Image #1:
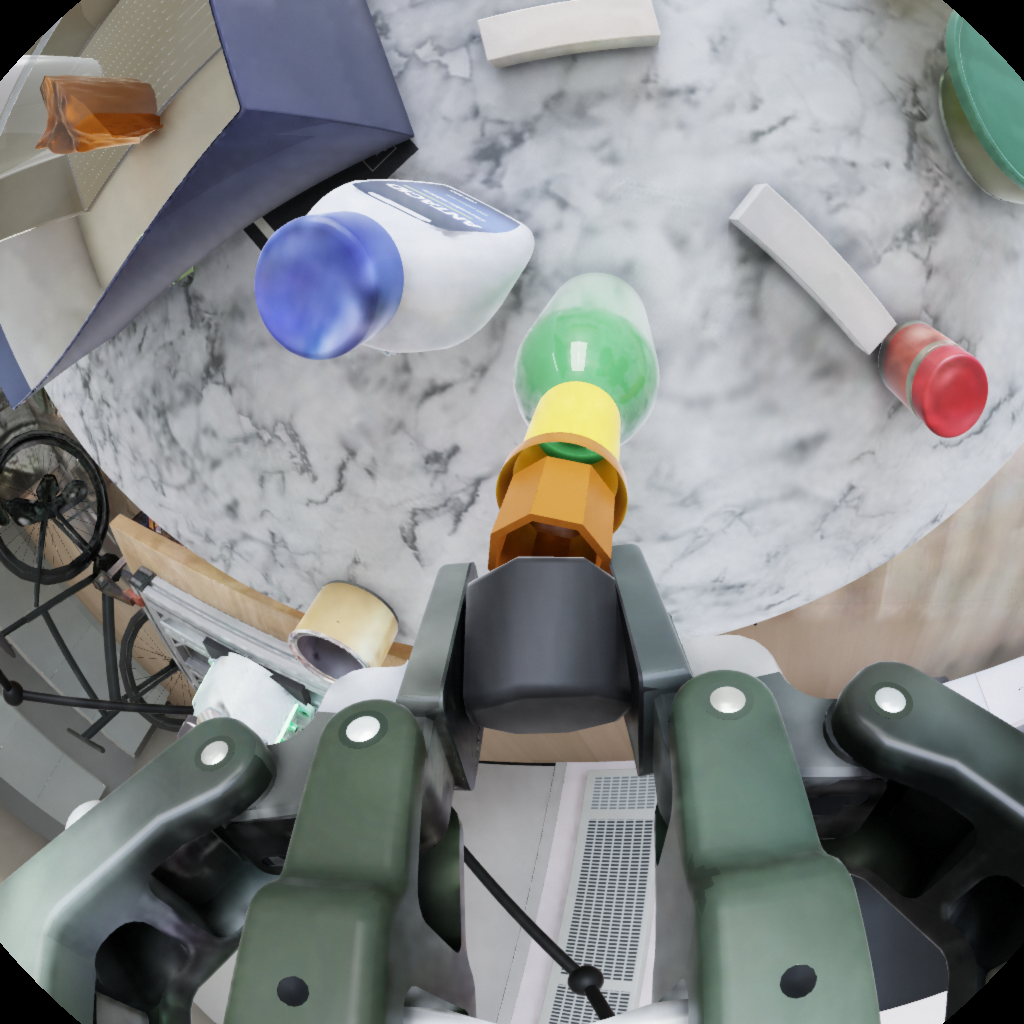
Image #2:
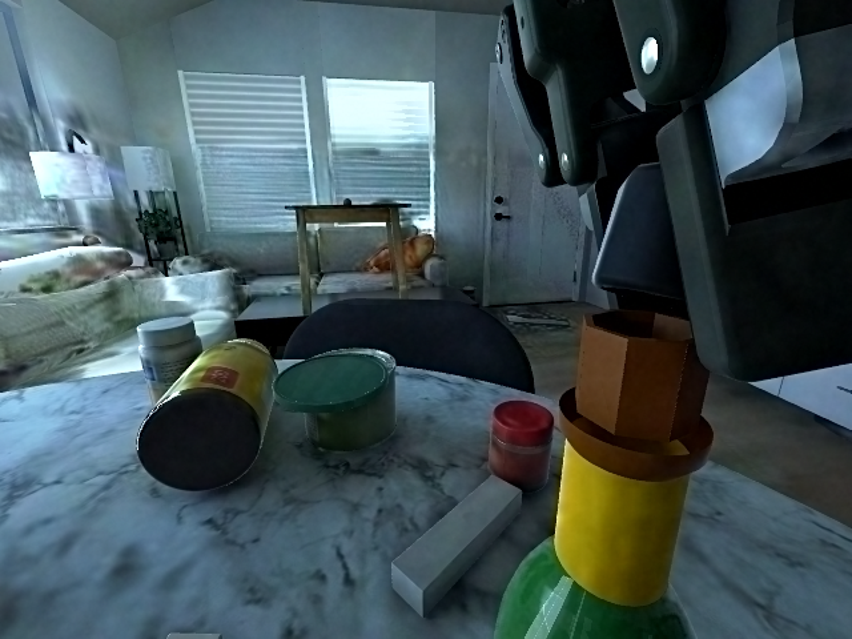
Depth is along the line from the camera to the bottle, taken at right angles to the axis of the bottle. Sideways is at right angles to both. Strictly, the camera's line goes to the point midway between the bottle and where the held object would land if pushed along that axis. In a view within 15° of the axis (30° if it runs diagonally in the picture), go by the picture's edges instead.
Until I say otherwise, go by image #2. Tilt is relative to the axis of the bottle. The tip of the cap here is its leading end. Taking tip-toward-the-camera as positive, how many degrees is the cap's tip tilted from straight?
16 degrees

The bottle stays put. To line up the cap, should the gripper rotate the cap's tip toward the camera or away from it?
Rotate the tip 16° away from the camera.

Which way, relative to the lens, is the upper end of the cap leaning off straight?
Away from the lens

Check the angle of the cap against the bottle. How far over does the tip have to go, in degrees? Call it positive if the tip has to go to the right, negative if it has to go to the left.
+8°

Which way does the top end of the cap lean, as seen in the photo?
Right

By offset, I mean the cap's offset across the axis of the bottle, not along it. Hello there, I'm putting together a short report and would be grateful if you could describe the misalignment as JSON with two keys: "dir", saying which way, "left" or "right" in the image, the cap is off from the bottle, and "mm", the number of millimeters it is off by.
{"dir": "right", "mm": 2.7}

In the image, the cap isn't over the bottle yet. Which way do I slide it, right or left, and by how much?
Left, 2.7 mm
